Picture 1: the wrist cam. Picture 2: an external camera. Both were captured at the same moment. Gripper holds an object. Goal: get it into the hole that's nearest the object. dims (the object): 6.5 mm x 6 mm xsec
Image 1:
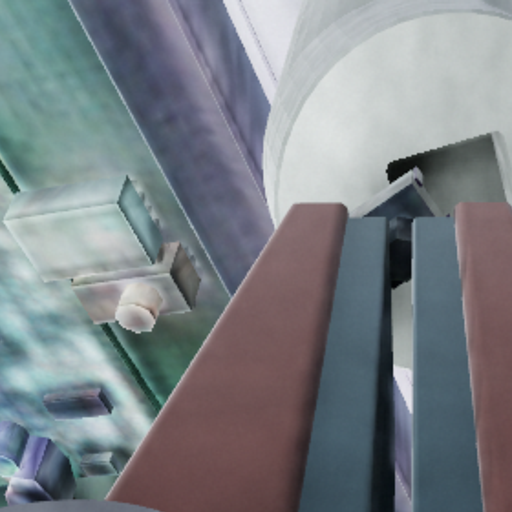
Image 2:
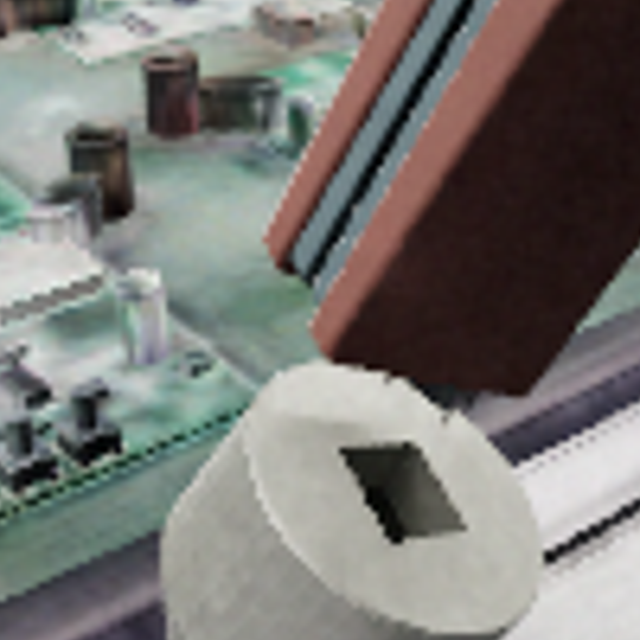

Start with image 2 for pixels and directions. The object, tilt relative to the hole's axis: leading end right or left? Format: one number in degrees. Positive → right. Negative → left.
9

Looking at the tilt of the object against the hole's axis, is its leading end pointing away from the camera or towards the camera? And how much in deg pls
towards, 3°

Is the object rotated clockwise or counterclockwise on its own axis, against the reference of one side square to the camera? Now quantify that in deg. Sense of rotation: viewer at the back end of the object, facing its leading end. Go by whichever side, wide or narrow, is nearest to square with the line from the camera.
Can't tell exactly from this view: somewhere between 46° clockwise and 12° clockwise. I'd look again from closer, or from another side.

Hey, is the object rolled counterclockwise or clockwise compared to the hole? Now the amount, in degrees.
counterclockwise, 21°

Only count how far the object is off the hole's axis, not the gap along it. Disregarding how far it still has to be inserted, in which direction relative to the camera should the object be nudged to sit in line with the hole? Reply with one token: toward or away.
toward

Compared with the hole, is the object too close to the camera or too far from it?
Too far
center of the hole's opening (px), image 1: [457, 203]
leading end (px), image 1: [402, 217]
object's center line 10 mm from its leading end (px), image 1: [401, 258]
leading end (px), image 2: [427, 396]
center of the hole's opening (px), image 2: [403, 489]
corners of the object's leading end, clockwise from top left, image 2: [384, 383], [414, 367], [469, 409], [441, 427]
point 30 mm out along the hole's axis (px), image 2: [602, 255]
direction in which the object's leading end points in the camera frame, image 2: [-0.47, 0.82, 0.34]
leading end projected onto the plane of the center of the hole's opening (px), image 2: [391, 441]
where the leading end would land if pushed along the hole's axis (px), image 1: [391, 200]

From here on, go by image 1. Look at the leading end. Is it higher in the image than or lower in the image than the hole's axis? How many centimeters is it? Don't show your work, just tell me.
higher, 0.05 cm

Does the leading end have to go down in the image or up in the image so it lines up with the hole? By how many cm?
down, 0.05 cm
